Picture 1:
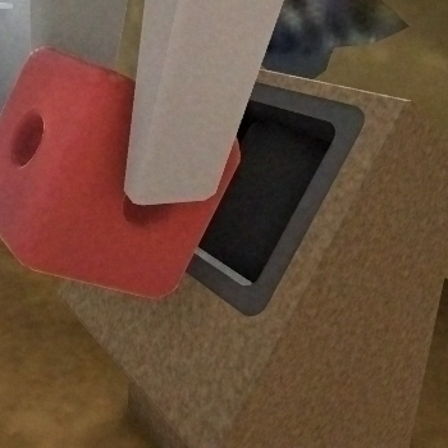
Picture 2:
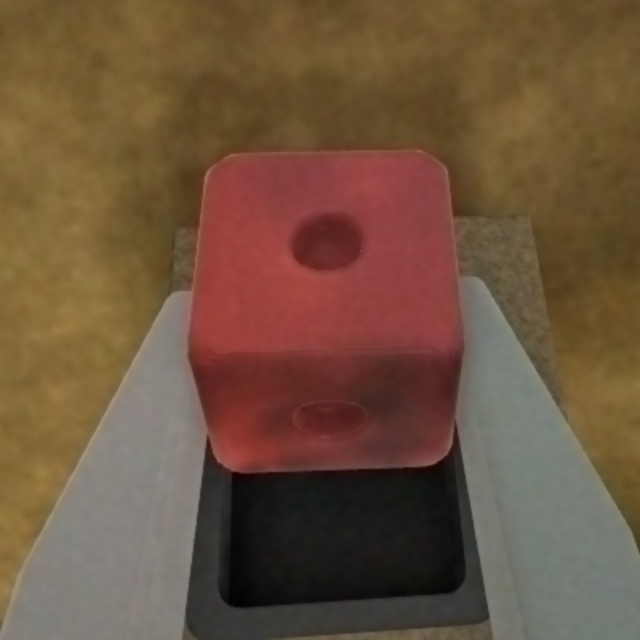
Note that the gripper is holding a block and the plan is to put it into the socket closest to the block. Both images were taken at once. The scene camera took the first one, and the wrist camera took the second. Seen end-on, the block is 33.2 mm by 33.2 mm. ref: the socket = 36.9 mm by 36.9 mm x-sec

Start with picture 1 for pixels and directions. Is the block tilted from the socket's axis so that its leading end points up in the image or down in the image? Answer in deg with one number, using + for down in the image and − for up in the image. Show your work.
Leading end at (162, 194)
30 mm back along its center line: (41, 145)
If it were straight, that would be at (46, 132)
The difference has a component of 14.2 px down in the image
At about 5.79 px/mm, that's 14.2 / 5.79 = 2.5 mm
Its rear end leans asin(2.5 / 30) = 5° that way, so its leading end points up in the image
Answer: -5

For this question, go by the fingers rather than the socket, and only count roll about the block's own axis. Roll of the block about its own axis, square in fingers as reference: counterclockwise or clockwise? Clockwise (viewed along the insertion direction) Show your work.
Across its leading end, its midline runs from (127, 264) to (198, 123)
Square in the fingers, that would run from (129, 265) to (196, 122)
So it's rolled about 2° clockwise
Answer: clockwise

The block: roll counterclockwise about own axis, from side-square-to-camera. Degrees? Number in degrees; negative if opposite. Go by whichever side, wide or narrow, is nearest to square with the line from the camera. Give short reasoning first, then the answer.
Across its leading end, its midline runs from (127, 264) to (198, 123)
Square to the camera, that would run from (133, 268) to (191, 120)
So it's rolled about 7° clockwise
Answer: -7

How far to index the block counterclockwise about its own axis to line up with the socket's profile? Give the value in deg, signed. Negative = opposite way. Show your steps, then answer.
Across its leading end, its midline runs from (127, 264) to (198, 123)
Matched to the socket, that would run from (129, 265) to (196, 122)
So it's rolled about 2° clockwise
Answer: 2

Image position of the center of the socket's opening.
(232, 178)

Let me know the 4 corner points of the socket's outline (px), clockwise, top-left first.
(218, 90), (341, 125), (251, 291), (147, 220)

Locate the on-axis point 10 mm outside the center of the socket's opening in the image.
(204, 160)

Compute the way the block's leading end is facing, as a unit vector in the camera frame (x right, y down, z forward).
[0.74, 0.34, 0.59]

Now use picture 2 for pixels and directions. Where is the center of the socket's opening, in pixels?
(339, 477)

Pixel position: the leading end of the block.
(333, 373)

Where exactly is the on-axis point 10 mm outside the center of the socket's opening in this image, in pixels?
(338, 454)

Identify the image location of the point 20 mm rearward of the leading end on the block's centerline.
(329, 297)

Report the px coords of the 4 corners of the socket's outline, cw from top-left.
(224, 376), (443, 365), (468, 592), (217, 609)

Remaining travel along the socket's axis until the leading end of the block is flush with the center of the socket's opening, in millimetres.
16.0 mm

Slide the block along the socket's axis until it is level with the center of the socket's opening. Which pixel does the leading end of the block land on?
(335, 415)

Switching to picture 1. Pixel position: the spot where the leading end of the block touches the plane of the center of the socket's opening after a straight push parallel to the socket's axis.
(211, 220)

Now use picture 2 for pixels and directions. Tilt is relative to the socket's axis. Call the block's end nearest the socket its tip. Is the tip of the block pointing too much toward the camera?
Yes

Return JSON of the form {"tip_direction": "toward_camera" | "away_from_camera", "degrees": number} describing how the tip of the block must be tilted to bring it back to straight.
{"tip_direction": "away_from_camera", "degrees": 5}
